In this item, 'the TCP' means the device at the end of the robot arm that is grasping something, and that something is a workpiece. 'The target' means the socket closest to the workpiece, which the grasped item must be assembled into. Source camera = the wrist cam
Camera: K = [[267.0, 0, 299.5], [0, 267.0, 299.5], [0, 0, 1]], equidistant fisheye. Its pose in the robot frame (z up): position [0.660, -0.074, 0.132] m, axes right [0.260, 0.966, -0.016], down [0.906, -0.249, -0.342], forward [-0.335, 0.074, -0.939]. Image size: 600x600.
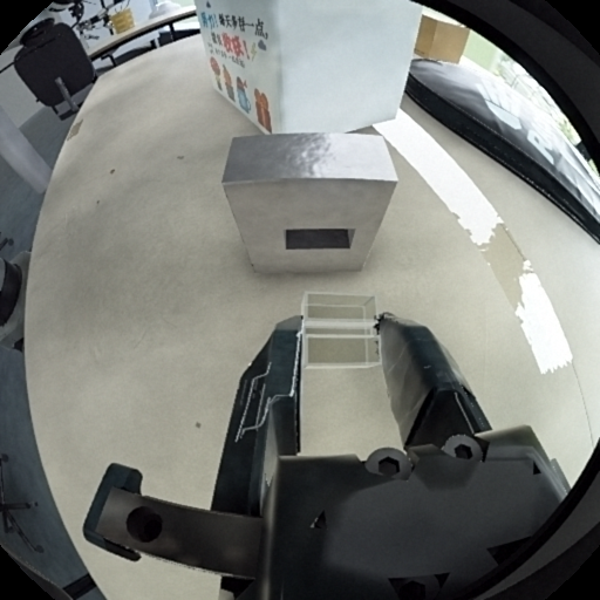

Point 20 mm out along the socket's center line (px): (321, 280)
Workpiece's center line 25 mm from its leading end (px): (339, 359)
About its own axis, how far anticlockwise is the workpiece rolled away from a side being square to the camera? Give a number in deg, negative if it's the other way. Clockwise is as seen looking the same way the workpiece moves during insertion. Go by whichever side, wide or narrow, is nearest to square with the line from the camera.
-14
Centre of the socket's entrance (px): (318, 239)
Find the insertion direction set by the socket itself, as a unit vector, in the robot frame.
[-0.97, 0.25, 0.00]
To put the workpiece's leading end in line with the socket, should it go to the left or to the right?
Left
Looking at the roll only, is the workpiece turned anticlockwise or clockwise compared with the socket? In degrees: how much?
Clockwise, 6°
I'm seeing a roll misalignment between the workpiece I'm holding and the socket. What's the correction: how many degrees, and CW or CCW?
6° CCW
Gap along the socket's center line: 26.7 mm
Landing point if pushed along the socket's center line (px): (333, 243)
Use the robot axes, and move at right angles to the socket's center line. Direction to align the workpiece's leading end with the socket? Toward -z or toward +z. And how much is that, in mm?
+z, 3.4 mm
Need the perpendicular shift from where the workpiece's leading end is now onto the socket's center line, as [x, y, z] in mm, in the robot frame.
[-1.7, -6.6, 3.4]
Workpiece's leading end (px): (337, 298)
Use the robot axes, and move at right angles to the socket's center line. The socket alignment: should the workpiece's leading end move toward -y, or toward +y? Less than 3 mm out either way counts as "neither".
-y
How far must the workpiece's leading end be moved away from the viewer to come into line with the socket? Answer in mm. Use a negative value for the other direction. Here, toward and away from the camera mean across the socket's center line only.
-4.1
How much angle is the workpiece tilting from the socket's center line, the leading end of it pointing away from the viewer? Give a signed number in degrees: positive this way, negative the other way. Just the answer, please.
-1
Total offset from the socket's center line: 7.6 mm
